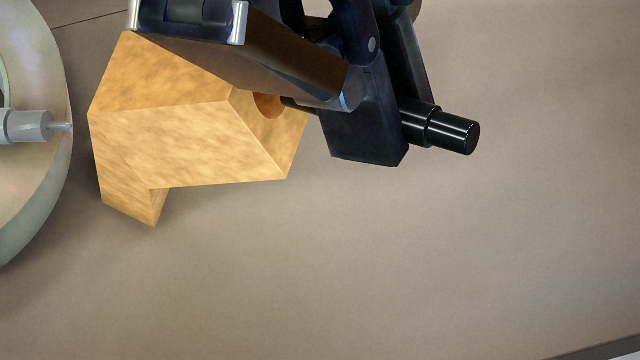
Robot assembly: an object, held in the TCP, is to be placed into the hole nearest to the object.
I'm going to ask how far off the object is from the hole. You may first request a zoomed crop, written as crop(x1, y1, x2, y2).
crop(230, 0, 470, 240)
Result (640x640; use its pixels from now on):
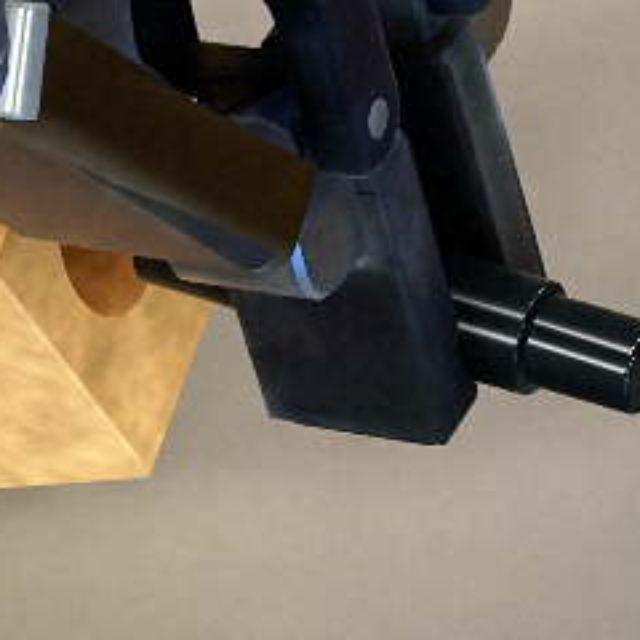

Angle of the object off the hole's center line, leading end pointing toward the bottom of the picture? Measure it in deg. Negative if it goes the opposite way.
-20

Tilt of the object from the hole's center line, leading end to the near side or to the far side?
near side

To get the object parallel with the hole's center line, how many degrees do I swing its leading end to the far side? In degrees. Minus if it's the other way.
6

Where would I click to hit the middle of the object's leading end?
(158, 227)

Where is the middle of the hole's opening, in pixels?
(106, 232)

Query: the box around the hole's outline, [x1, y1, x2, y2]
[58, 146, 153, 318]

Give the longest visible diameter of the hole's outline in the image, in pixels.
172

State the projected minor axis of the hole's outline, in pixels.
94

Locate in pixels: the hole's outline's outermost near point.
(58, 237)

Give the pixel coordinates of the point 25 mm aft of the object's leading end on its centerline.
(372, 289)

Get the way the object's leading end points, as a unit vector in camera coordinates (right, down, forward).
[-0.88, -0.27, 0.40]

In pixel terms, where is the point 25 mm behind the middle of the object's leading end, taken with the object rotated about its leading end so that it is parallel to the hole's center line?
(364, 207)

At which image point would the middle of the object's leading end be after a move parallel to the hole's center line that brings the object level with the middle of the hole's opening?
(106, 232)
